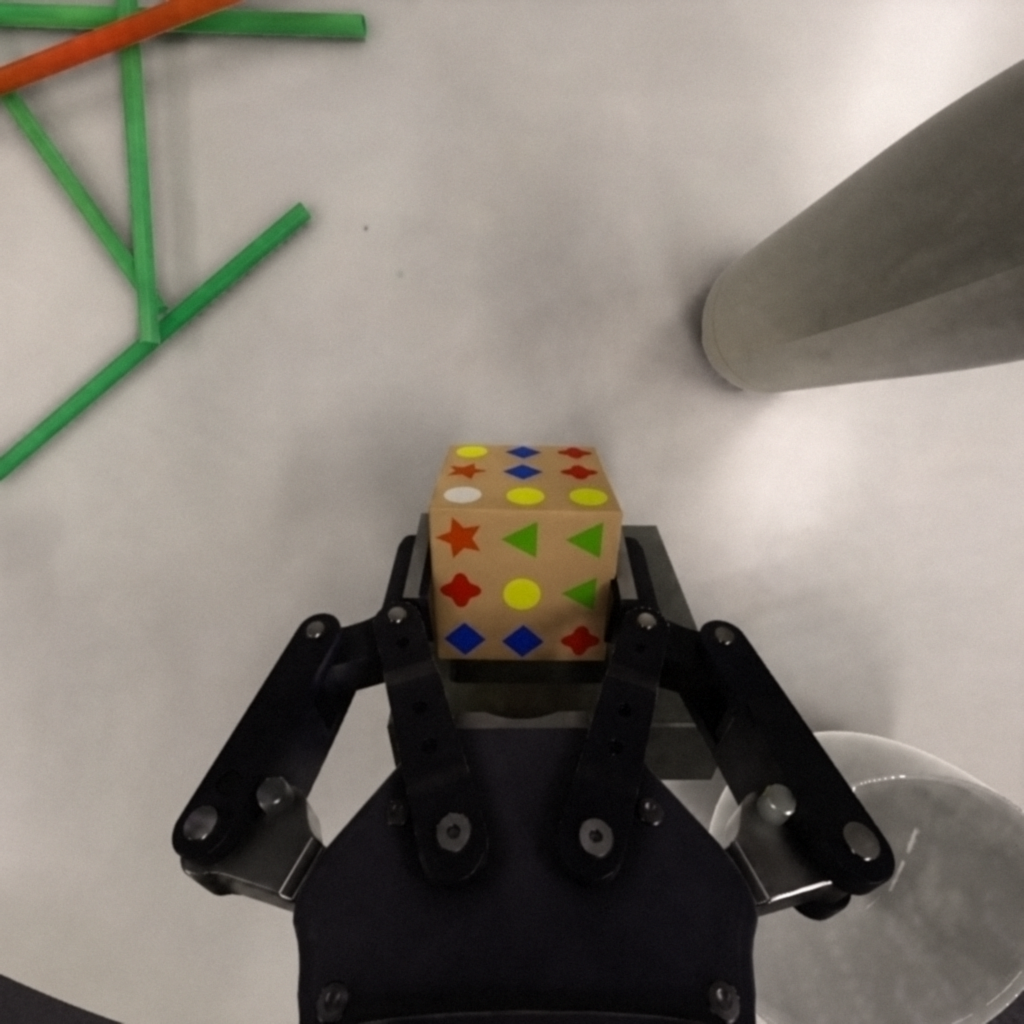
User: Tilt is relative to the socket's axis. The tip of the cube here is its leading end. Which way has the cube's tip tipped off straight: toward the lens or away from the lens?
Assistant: Toward the lens, by 9°.

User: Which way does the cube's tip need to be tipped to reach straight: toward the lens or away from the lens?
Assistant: Away from the lens, by 9°.

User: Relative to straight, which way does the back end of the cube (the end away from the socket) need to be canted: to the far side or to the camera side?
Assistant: Camera side

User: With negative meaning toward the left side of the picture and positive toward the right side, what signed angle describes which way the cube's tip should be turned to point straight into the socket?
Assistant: -2°

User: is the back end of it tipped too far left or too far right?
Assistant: left

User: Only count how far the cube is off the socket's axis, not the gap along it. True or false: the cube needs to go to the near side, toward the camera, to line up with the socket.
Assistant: False

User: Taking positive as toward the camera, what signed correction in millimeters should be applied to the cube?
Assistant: -2.8 mm

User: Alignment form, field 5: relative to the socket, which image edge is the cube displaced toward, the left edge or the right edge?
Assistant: Left edge

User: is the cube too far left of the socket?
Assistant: yes
